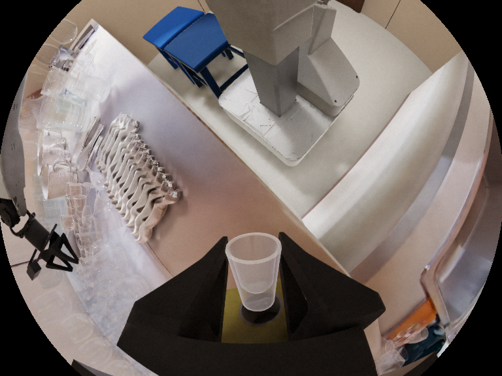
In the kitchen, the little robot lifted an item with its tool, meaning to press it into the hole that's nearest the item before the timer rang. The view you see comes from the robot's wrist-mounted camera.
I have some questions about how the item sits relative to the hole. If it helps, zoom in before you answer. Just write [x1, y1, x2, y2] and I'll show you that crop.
[170, 240, 300, 370]
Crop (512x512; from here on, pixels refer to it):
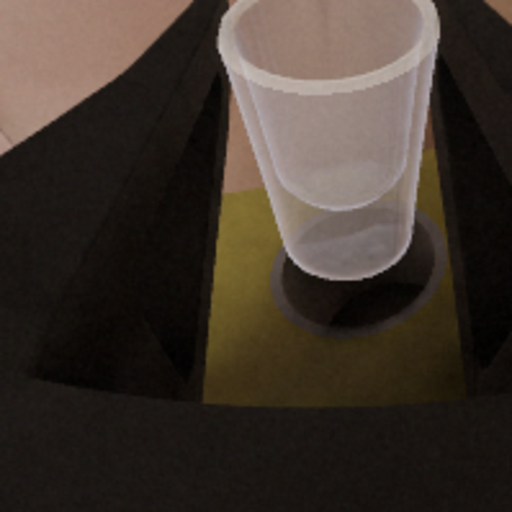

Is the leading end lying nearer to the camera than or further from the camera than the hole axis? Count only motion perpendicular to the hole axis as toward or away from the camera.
Further

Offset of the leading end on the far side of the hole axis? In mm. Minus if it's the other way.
+3.6
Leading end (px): (347, 234)
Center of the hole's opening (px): (356, 264)
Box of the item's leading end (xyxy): [283, 190, 411, 283]
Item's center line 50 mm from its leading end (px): (328, 24)
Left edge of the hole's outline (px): (283, 291)
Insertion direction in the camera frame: [0.27, 0.93, 0.24]
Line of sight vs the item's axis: 40°
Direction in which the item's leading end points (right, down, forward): [0.08, 0.97, 0.23]
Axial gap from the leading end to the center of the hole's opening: 5.7 mm
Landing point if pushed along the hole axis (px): (354, 250)
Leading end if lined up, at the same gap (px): (349, 248)
